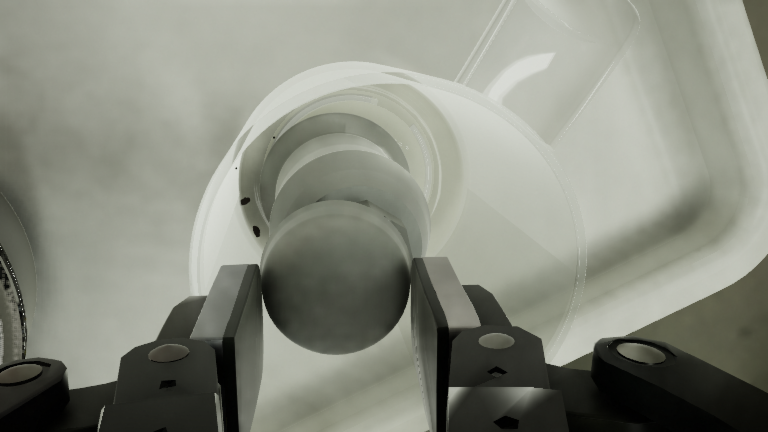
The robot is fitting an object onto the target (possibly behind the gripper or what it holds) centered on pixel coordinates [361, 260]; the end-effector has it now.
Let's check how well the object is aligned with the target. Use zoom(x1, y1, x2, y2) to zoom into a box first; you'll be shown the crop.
zoom(160, 120, 450, 410)
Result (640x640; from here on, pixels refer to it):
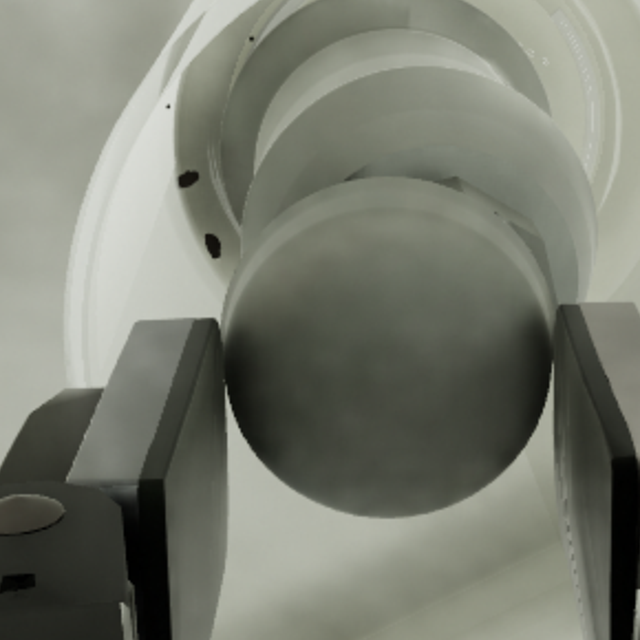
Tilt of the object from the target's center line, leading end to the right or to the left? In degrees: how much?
4° right
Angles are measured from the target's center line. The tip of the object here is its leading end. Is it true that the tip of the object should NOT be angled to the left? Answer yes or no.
no
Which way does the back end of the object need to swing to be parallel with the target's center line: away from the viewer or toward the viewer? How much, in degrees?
2° away
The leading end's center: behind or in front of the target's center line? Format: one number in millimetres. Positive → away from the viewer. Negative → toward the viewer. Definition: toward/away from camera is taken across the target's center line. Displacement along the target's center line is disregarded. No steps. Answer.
-5.3
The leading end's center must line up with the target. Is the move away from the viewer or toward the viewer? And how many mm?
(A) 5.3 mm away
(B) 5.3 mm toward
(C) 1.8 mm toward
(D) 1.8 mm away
A
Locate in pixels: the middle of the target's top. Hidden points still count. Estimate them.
[445, 311]
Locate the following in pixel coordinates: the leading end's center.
[388, 339]
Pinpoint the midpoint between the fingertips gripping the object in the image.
[389, 403]
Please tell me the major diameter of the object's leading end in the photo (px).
336
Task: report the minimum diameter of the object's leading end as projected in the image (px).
315
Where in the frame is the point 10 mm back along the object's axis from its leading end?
[388, 378]
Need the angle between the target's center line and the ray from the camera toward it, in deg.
20
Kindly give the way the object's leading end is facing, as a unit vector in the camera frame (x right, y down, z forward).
[-0.05, -0.26, 0.96]
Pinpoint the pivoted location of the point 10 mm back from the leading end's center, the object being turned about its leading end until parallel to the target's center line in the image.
[398, 379]
